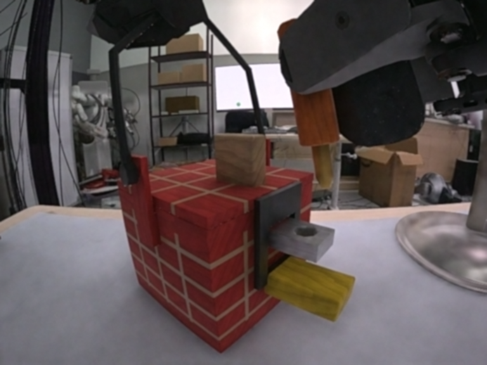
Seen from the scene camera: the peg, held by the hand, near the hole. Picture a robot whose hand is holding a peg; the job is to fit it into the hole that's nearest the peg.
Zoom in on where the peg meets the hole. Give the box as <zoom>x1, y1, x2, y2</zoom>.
<zoom>230, 120, 410, 300</zoom>
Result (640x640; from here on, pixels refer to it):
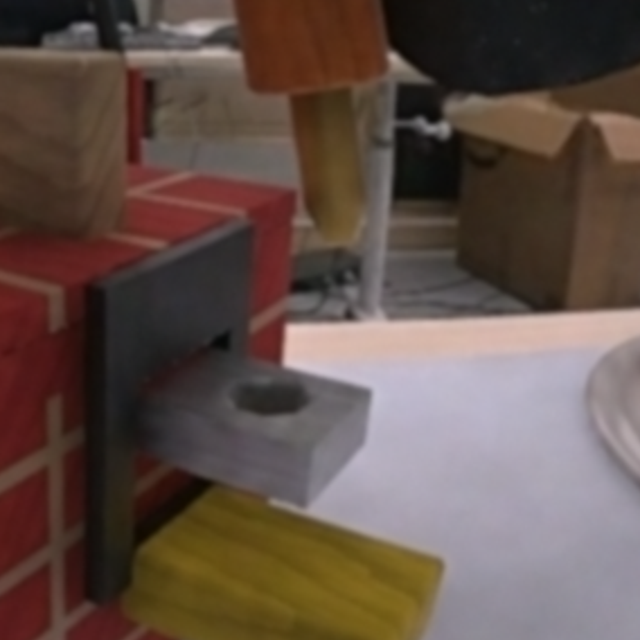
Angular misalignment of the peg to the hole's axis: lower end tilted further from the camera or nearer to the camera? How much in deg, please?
Nearer, 4 degrees
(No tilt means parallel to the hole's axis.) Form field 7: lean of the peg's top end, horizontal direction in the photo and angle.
Left, 11°
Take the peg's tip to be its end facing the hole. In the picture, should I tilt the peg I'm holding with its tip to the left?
Yes
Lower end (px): (340, 242)
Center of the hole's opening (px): (267, 395)
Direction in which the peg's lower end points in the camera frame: [0.17, 0.98, 0.14]
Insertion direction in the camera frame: [0.02, 0.97, 0.26]
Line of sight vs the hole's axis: 64 degrees
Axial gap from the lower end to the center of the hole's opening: 17 mm
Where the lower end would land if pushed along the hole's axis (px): (325, 402)
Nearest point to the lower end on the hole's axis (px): (278, 236)
